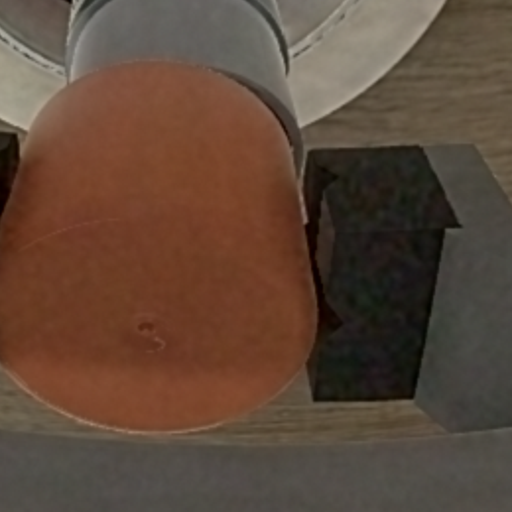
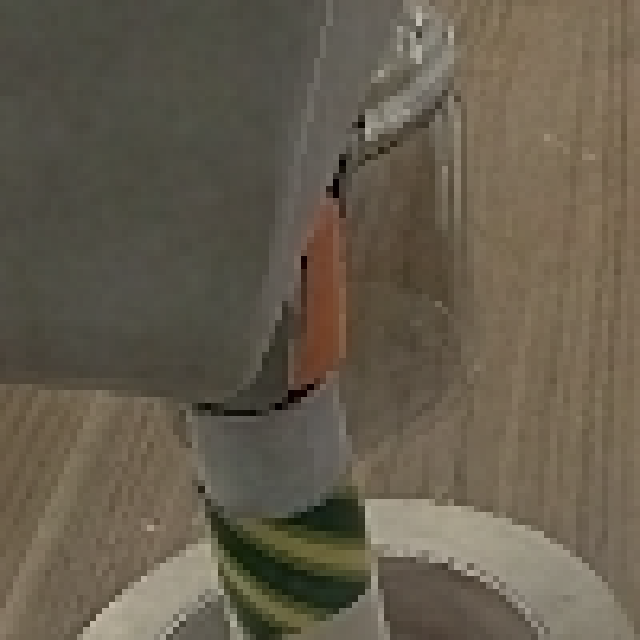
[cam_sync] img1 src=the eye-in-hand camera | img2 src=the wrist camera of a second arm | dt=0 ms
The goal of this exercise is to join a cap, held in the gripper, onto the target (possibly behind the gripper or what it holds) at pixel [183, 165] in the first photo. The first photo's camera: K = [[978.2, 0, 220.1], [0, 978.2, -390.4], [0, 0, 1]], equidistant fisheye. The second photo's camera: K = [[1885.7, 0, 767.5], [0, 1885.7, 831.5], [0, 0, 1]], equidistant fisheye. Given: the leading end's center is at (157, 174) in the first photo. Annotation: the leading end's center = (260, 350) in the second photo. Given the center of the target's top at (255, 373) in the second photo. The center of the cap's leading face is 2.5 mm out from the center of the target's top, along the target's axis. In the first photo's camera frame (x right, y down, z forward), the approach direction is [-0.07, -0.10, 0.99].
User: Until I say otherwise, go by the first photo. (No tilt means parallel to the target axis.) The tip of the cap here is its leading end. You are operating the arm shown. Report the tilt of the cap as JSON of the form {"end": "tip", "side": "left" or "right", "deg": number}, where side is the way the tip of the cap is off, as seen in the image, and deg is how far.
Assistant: {"end": "tip", "side": "right", "deg": 2.6}

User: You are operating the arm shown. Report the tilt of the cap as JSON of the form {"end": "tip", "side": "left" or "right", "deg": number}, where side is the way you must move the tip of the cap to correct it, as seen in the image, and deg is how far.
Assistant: {"end": "tip", "side": "left", "deg": 2.6}

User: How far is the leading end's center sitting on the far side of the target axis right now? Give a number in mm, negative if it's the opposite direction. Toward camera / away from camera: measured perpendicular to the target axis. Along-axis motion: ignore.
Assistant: -1

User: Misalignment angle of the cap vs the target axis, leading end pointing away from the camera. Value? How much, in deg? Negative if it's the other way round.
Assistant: +5.7
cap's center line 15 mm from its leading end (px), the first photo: (151, 265)
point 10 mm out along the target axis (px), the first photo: (187, 228)
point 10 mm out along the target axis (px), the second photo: (245, 320)
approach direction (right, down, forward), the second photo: [-0.01, 0.65, 0.76]
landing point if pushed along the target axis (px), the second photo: (262, 363)
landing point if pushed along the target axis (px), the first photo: (157, 160)

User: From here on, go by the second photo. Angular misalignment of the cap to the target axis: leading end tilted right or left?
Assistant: left

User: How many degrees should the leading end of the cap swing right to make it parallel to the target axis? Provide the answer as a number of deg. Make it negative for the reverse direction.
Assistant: +6.1
